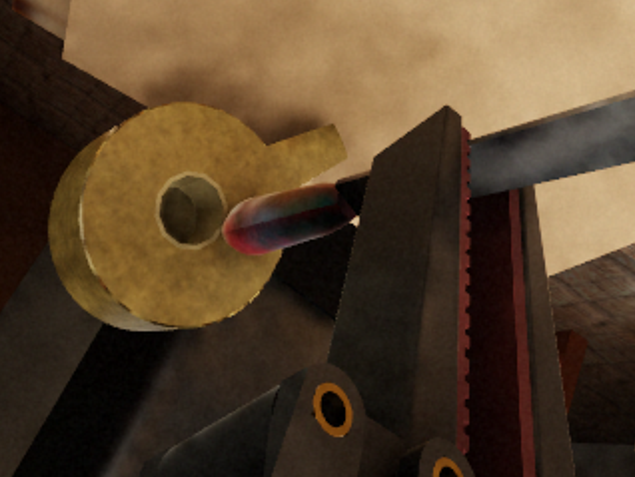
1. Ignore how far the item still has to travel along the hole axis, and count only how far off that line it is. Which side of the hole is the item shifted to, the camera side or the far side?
The far side, 12 mm.
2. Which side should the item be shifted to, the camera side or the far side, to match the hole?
The camera side, 12 mm.
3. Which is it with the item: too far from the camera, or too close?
Too far from the camera, 12 mm.
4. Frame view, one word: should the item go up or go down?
up
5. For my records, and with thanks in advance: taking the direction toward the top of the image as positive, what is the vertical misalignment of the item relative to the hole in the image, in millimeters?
-10 mm
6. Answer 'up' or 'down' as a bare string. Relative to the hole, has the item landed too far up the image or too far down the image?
down
